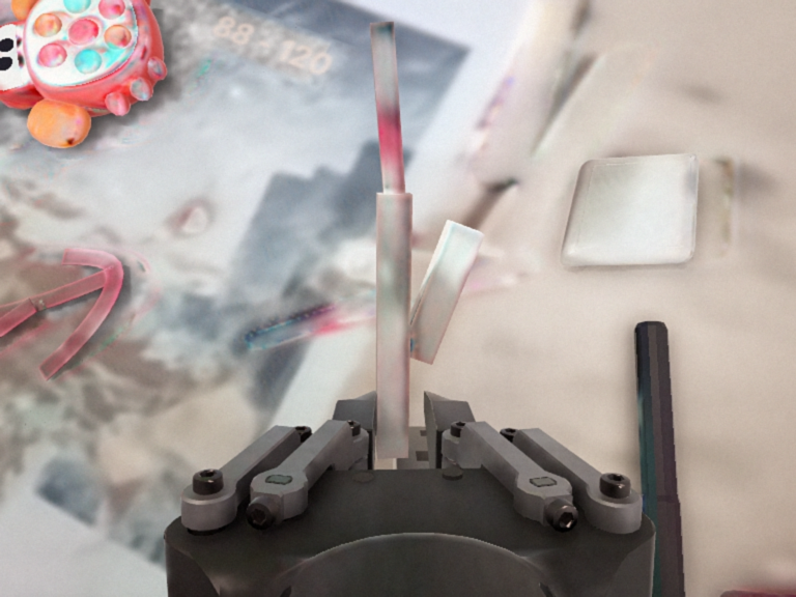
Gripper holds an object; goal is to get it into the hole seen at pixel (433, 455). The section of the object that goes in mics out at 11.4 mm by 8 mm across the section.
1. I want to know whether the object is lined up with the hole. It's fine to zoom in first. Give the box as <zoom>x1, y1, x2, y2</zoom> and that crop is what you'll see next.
<zoom>270, 330, 470, 530</zoom>
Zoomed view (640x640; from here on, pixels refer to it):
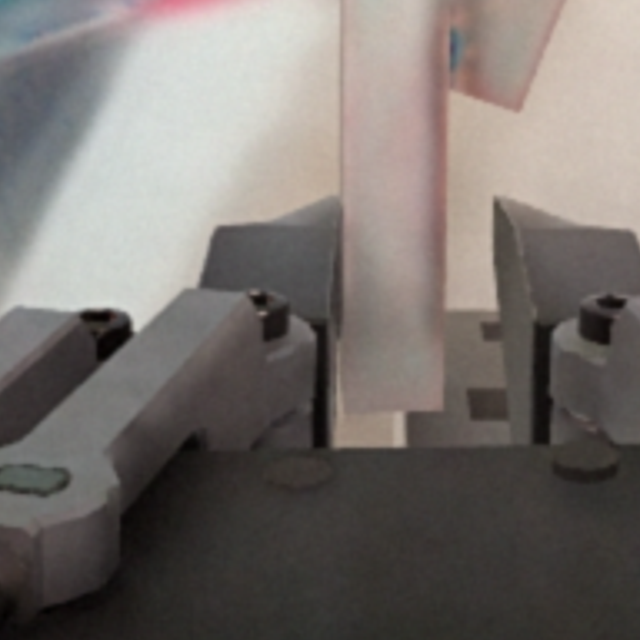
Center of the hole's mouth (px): [525, 404]
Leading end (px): [390, 395]
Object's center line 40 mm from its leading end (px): [386, 57]
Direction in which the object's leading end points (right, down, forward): [0.01, 0.97, 0.25]
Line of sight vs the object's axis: 61°
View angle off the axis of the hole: 69°
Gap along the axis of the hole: 4.8 mm
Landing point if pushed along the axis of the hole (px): [389, 436]
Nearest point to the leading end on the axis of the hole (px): [525, 365]
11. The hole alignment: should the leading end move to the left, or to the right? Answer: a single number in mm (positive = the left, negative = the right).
-15.4
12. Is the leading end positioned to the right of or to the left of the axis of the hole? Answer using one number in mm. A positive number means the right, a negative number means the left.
-15.4
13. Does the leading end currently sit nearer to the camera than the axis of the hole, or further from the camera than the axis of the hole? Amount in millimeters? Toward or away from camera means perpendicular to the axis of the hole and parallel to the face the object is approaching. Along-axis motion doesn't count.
Nearer, 10.6 mm
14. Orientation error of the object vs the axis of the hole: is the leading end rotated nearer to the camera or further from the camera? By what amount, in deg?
Further, 7°
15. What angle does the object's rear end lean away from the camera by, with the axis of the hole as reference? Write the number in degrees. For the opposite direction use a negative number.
-7
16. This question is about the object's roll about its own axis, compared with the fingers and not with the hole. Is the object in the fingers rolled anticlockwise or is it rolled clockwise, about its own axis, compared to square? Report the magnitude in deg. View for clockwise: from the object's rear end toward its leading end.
Anticlockwise, 5°
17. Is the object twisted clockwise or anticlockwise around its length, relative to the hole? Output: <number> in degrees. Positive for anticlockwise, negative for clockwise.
4
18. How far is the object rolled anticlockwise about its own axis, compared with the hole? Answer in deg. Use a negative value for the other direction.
4
